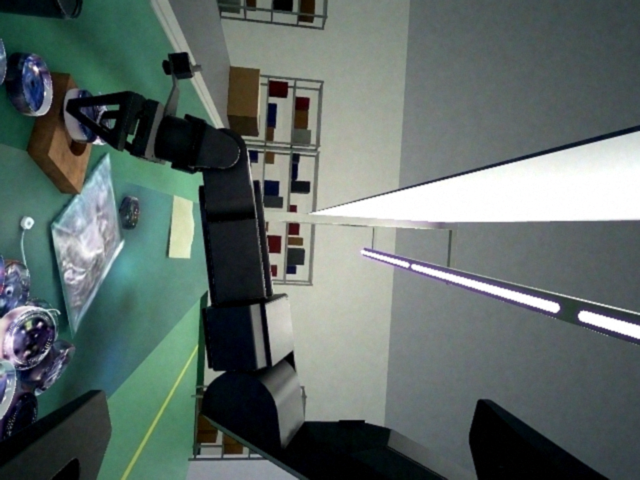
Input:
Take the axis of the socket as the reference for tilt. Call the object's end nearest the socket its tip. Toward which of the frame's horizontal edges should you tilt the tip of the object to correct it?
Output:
Toward the top edge
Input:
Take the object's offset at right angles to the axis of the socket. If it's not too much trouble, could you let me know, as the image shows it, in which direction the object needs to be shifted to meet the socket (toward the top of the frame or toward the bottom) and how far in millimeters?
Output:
Toward the bottom of the frame, 15.7 mm
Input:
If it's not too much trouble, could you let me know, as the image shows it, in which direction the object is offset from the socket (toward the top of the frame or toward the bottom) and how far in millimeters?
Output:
Toward the top of the frame, 15.7 mm
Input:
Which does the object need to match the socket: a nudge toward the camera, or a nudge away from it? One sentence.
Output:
It needs a nudge away from the camera.
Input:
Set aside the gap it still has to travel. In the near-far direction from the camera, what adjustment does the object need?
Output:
Move it farther from the camera.
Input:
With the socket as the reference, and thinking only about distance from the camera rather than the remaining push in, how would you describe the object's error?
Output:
Closer to the camera than the target
